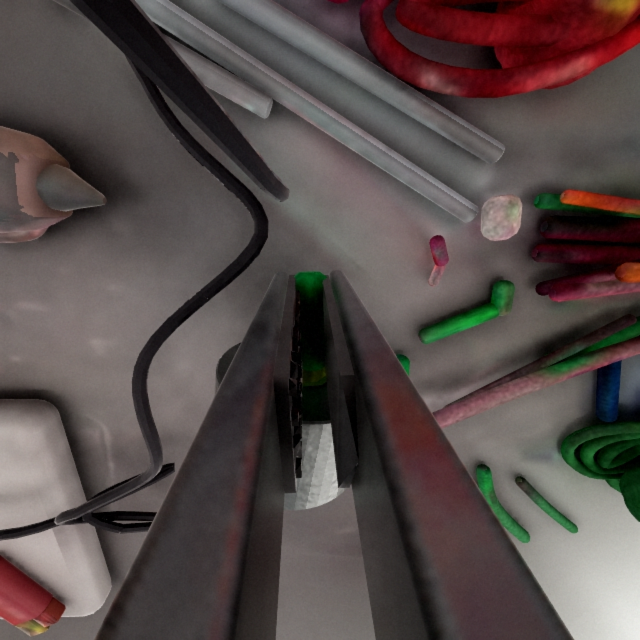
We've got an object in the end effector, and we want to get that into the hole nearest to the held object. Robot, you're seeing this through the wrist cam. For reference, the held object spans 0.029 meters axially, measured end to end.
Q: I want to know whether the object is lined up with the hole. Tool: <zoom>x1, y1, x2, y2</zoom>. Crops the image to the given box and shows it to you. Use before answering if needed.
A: <zoom>200, 260, 410, 470</zoom>
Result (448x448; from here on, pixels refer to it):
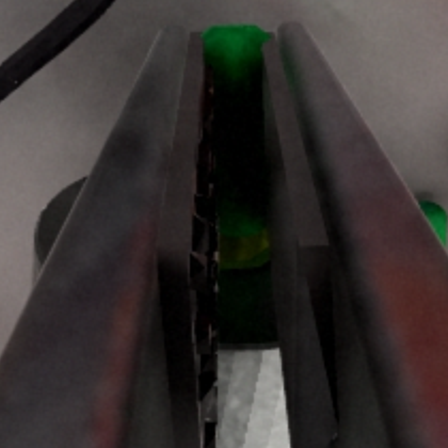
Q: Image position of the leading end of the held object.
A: (240, 228)
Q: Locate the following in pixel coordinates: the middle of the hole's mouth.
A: (213, 230)
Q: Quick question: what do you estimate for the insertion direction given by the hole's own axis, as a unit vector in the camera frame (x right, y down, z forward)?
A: [-0.17, 0.93, 0.34]
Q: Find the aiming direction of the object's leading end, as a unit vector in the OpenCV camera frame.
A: [0.03, 0.98, 0.21]
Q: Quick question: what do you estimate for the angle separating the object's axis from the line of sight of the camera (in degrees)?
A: 69
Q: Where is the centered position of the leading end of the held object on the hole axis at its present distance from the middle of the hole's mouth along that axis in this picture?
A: (216, 214)
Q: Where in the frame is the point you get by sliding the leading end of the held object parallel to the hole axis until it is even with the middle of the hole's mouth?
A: (237, 245)
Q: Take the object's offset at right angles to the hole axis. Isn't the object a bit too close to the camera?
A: Yes
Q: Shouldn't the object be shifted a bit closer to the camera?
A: No
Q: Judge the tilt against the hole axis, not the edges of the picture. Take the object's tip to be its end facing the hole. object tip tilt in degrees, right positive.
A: 11
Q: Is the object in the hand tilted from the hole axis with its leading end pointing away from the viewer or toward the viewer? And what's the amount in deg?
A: 7° toward
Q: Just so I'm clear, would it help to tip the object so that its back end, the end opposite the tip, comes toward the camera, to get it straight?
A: Yes
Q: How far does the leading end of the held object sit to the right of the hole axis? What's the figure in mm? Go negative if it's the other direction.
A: 3.7
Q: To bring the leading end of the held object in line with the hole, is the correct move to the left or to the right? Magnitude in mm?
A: 3.7 mm left
